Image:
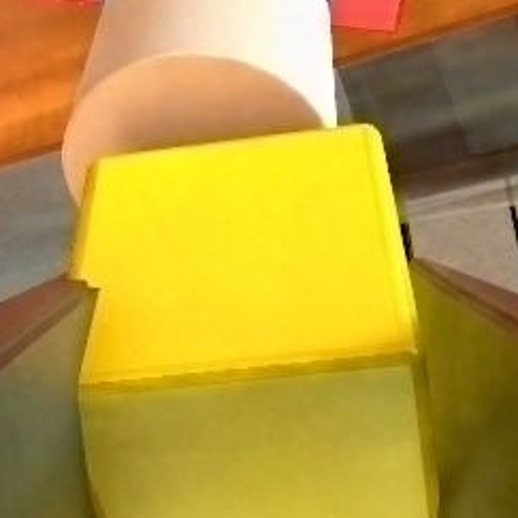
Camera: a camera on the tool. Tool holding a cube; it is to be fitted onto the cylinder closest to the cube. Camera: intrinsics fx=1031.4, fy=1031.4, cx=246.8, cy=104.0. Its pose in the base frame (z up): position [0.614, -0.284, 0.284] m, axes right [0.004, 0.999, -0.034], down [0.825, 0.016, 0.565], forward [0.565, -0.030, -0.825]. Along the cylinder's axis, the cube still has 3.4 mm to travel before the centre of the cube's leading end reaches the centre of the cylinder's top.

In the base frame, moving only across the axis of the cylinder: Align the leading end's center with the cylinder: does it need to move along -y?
yes

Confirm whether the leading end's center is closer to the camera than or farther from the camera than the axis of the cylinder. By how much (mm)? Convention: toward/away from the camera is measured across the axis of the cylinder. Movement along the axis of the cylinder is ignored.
farther, 7.1 mm

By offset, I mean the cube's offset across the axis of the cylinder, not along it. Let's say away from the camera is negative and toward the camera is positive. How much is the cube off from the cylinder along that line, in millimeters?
-7.1 mm

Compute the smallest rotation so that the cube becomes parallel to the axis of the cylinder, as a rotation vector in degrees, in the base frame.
[2, -2, 0]

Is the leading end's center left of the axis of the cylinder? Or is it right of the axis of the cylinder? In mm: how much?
right, 6.2 mm

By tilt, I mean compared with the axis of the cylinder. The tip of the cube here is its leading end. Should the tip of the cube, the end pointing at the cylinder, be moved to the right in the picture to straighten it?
Yes

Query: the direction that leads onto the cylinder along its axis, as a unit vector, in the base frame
[0.00, 0.00, -1.00]

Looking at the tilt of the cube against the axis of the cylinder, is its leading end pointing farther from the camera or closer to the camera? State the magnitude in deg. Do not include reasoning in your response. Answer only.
closer, 2°

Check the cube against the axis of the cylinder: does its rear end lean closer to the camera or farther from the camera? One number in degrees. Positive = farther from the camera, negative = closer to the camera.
2
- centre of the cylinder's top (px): [199, 171]
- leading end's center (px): [254, 249]
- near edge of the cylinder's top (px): [206, 52]
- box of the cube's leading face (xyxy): [82, 115, 404, 360]
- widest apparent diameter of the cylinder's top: 280 px
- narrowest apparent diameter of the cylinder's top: 218 px
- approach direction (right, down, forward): [0.03, -0.56, 0.82]
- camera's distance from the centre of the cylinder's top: 10.6 cm
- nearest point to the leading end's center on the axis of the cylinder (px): [197, 192]
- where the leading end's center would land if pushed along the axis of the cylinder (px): [255, 228]
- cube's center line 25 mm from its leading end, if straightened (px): [246, 452]
